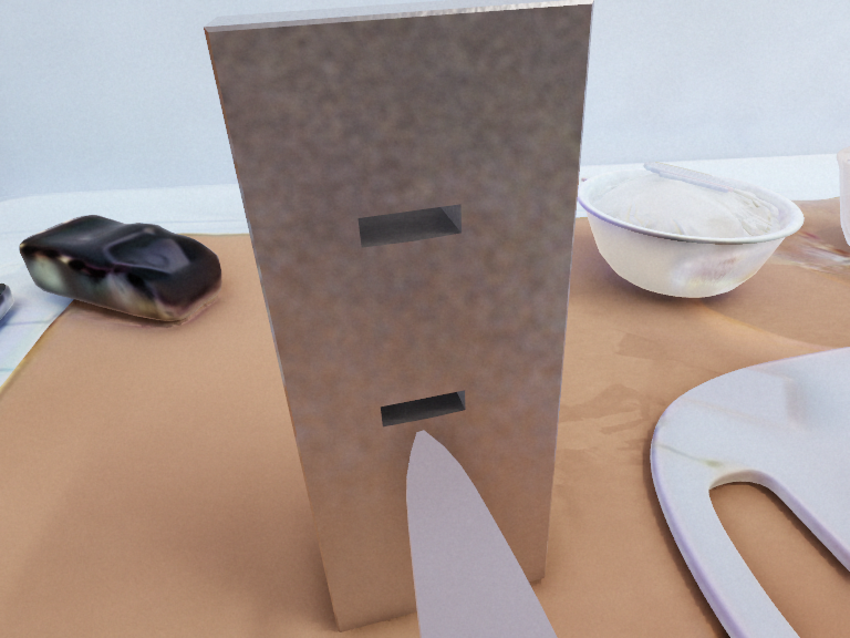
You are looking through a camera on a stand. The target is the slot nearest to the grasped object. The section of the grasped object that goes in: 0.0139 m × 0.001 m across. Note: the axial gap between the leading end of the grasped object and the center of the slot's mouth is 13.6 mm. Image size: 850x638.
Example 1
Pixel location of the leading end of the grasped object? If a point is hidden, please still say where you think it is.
(420, 432)
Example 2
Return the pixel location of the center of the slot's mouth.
(424, 408)
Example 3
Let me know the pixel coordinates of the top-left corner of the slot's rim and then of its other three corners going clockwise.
(380, 406), (465, 390), (465, 410), (382, 427)
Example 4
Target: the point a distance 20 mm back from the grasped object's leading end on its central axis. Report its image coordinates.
(449, 518)
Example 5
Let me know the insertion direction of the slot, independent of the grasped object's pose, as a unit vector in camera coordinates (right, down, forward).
[-0.24, -0.49, 0.84]
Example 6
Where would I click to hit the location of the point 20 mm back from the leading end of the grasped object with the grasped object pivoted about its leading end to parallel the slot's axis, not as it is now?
(450, 513)
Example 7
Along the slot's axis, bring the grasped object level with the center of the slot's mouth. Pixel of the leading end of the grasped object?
(405, 389)
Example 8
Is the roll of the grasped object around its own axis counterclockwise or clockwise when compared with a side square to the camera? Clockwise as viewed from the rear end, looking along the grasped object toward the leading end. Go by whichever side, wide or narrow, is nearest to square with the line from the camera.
clockwise
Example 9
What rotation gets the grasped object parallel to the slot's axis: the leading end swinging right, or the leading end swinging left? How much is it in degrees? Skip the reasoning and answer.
left, 1.2°
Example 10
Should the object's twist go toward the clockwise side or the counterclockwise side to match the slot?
counterclockwise
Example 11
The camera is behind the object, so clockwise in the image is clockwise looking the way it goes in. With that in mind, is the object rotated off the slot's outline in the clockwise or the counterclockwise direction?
It's rotated off in the clockwise direction.
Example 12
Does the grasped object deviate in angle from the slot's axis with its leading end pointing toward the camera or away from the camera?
toward
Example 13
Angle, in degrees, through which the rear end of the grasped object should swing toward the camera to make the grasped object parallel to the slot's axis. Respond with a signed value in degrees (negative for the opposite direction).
3.2
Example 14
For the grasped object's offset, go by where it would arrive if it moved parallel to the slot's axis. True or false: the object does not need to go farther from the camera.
False
